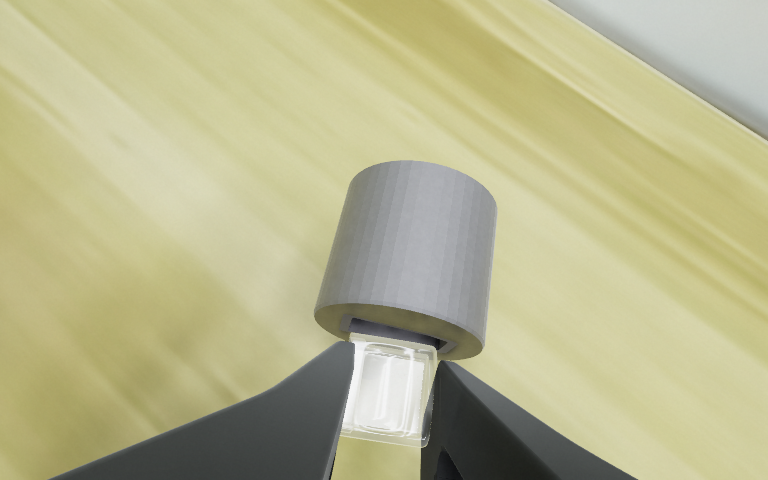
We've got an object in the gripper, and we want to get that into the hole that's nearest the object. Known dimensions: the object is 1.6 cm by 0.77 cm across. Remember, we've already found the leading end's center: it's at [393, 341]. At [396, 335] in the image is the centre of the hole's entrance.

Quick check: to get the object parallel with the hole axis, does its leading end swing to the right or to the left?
right
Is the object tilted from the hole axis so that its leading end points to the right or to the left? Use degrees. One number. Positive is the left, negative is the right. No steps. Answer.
3
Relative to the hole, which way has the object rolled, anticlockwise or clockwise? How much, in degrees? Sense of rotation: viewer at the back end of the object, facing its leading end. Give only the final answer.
7° anticlockwise
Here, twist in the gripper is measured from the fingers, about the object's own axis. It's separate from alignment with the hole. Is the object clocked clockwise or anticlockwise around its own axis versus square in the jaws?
anticlockwise
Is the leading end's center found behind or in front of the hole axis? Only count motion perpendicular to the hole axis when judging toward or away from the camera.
in front
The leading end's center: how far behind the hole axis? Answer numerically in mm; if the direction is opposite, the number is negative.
-2
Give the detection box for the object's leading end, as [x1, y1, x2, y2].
[350, 330, 436, 351]
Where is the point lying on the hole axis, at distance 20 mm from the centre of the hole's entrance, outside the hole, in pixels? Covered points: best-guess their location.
[374, 452]
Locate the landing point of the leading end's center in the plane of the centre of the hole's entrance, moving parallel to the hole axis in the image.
[395, 332]
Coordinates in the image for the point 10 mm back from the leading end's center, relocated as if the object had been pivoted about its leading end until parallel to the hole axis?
[382, 398]
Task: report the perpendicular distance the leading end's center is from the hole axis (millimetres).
2
